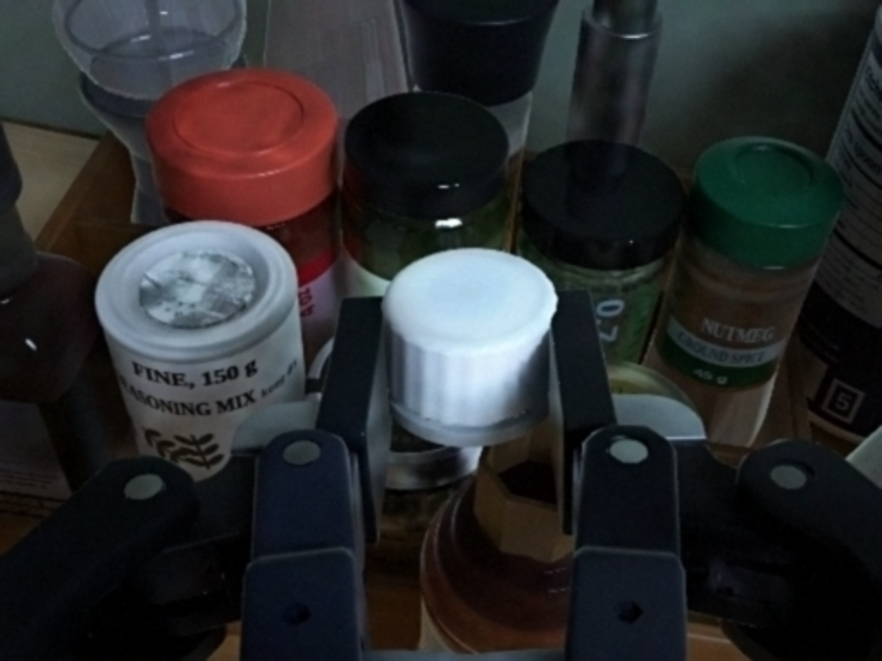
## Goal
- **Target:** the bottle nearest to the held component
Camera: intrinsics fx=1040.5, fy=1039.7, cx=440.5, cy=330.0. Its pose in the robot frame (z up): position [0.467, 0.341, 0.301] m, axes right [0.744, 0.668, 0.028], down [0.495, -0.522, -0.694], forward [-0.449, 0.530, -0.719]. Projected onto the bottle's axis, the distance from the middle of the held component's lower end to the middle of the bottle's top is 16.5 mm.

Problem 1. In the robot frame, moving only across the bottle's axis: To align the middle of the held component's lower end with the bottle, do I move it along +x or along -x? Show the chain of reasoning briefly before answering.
Move right ≈ 14.5 mm, along [0.83, 0.56, 0.00]
Move to the far side ≈ 0.3 mm, along [-0.56, 0.83, 0.00]
x: 14.5 × 0.83 + 0.3 × -0.56 = 11.9 mm
Final answer: +x

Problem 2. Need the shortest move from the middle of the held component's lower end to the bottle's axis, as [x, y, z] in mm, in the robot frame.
[11.8, 8.3, 0.0]

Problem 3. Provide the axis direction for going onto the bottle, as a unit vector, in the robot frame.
[0.00, 0.00, -1.00]

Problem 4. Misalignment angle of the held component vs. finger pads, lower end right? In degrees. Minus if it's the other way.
0

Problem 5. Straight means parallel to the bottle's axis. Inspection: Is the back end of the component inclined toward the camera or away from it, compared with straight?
The back end is inclined 7° away from the camera.

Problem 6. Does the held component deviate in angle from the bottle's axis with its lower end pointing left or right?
Right

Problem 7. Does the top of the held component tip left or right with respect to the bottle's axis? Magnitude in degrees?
Left, 5°

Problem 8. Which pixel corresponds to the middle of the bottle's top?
(546, 454)

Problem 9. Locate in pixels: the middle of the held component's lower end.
(470, 385)

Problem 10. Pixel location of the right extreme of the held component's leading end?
(560, 390)

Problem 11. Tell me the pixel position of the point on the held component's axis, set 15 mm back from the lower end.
(468, 315)

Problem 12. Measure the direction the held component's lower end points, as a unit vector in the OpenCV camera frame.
[0.04, 0.78, 0.62]

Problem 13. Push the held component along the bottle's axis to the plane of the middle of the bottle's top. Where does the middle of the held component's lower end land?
(466, 445)

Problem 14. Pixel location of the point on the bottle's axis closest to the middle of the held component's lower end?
(556, 394)
